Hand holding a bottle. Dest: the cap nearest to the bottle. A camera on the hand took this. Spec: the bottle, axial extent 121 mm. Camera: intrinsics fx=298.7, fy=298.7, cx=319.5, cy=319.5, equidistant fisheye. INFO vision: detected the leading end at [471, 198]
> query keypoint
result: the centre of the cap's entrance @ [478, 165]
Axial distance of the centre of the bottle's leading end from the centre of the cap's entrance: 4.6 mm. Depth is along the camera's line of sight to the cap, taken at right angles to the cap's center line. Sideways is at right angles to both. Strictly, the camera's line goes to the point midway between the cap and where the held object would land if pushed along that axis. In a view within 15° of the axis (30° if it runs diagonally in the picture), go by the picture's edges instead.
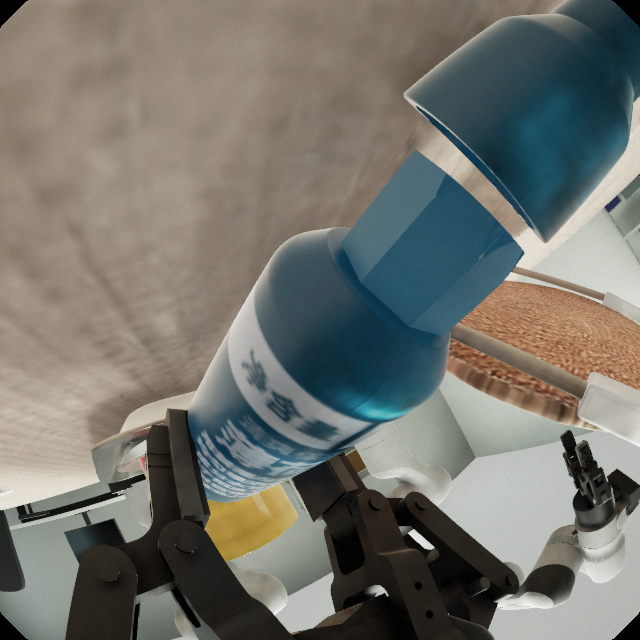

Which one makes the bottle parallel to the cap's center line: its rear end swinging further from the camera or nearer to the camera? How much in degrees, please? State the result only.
further, 5 degrees
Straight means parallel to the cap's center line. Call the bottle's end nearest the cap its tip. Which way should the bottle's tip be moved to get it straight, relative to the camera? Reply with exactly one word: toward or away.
toward
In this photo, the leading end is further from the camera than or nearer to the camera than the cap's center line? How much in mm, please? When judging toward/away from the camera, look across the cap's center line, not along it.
Can't tell exactly from this view: probably between 8.0 mm nearer and 5.0 mm further. I'd look again from closer, or from another side.
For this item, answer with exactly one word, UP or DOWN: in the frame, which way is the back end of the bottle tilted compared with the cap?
DOWN
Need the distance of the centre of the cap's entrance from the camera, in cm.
5.0 cm
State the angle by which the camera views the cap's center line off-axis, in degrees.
87 degrees
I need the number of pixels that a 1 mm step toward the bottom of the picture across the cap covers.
6.6
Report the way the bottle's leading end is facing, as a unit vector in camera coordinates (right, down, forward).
[0.54, -0.62, -0.57]
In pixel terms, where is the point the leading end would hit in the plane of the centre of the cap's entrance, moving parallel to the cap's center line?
[492, 180]
